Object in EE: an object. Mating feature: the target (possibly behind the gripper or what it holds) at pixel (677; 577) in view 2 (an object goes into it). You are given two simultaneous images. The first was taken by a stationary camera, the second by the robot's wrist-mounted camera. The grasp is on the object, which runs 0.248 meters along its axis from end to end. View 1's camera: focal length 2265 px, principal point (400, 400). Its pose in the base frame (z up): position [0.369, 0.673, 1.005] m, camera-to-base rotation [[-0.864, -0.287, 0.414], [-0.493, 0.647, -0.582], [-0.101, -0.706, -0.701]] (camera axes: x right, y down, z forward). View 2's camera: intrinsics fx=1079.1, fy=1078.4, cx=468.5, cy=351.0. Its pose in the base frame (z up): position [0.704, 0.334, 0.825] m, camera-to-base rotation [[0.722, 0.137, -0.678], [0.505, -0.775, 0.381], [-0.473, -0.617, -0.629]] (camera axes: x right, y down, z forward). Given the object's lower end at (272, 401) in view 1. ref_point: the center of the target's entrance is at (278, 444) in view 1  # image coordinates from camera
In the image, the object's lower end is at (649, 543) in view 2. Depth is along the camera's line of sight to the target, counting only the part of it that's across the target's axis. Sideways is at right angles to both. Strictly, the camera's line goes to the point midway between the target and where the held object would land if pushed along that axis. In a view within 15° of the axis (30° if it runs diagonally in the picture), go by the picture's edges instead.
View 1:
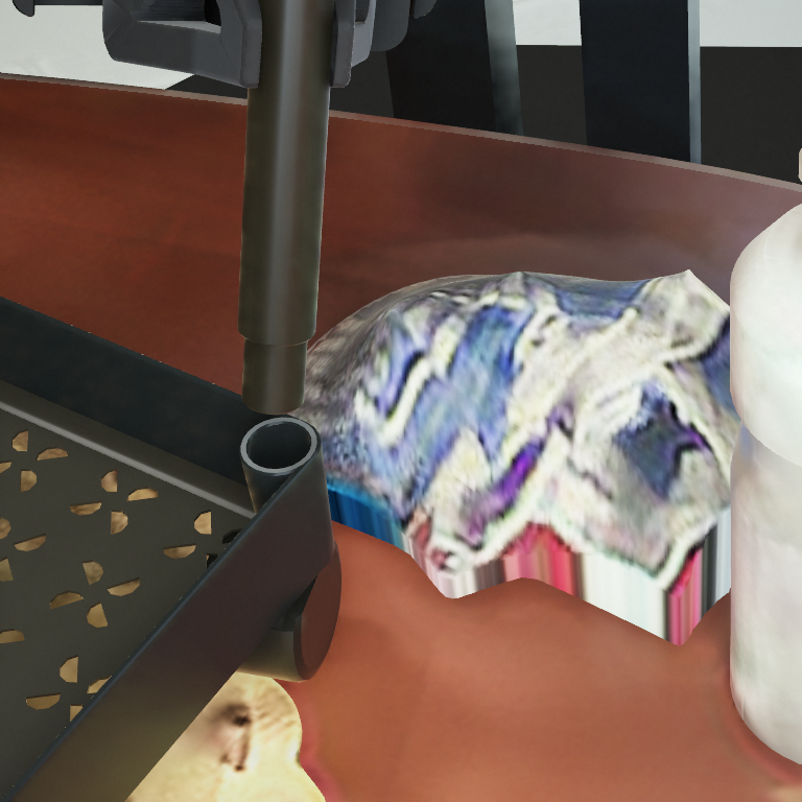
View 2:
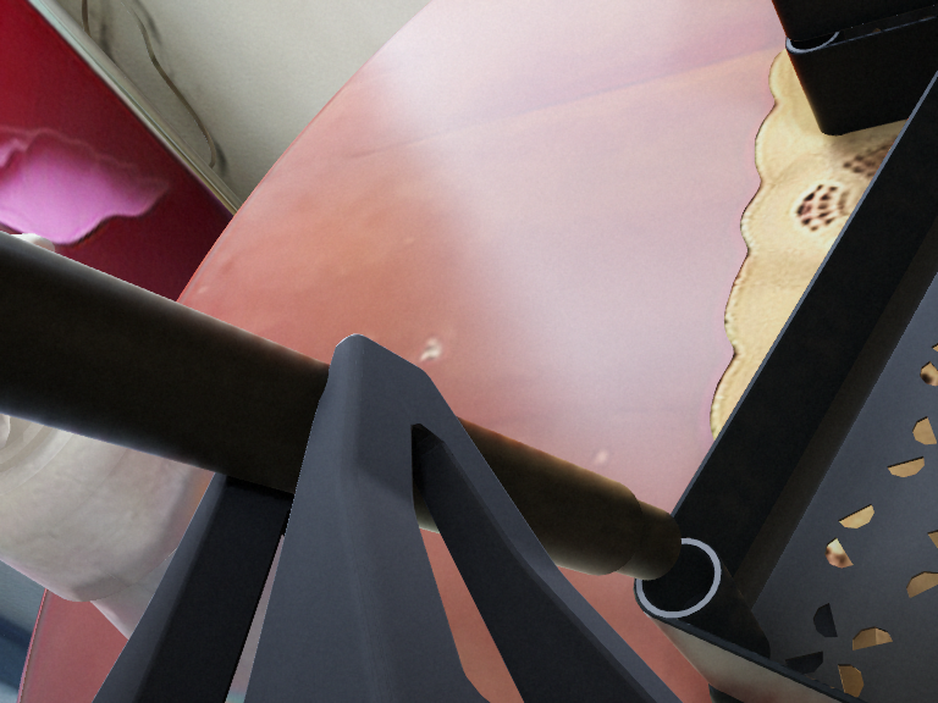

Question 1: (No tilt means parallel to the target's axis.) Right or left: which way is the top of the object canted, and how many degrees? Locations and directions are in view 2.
Left, 17 degrees

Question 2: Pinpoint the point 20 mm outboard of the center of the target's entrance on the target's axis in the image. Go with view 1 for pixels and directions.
(266, 380)

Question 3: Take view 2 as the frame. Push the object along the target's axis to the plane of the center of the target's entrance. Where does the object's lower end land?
(675, 578)

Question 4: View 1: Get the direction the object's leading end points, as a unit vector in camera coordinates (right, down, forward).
[-0.07, 0.90, 0.44]

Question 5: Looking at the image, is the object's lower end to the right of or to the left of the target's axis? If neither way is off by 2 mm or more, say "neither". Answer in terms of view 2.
neither

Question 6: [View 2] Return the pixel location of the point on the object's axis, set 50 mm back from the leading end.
(488, 488)

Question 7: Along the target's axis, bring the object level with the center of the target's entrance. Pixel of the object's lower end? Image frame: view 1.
(281, 444)

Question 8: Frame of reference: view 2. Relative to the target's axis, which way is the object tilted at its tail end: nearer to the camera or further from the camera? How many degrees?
nearer, 12°

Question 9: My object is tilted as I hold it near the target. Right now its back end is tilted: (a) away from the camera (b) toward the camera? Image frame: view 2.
b

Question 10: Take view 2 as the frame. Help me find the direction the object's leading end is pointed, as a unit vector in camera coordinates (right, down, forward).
[0.61, 0.30, 0.73]

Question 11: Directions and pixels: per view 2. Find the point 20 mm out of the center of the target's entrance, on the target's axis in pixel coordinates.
(639, 524)
